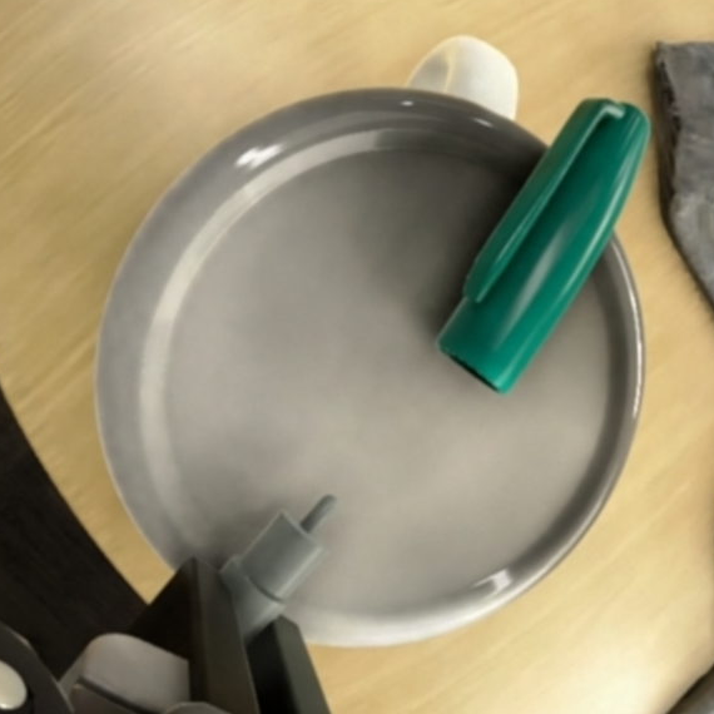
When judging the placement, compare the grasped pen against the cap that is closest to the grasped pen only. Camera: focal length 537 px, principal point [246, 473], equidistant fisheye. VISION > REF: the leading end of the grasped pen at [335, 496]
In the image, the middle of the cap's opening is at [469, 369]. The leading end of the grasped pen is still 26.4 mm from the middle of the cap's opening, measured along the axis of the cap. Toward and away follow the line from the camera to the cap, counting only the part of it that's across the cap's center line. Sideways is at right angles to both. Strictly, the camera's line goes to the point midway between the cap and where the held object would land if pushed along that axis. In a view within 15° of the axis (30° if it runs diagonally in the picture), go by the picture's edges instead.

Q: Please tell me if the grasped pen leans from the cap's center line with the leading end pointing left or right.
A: right
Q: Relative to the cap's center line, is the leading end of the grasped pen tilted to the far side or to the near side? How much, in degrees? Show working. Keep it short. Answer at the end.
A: Leading end at [335, 496]
20 mm back along its center line: [249, 594]
If it were straight, that would be at [261, 592]
The difference has a component of 11.0 px to the near side
At about 3.0 px/mm, that's 11.0 / 3.0 = 3.7 mm
Its tail end leans asin(3.7 / 20) = 11° that way, so its leading end points to the far side
Answer: 11° to the far side
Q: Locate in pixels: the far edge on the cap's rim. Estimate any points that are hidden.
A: [467, 371]
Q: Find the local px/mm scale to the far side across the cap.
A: 0.6
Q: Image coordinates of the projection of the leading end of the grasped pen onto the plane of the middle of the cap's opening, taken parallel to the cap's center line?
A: [442, 349]
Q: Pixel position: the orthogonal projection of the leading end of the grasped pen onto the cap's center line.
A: [360, 516]
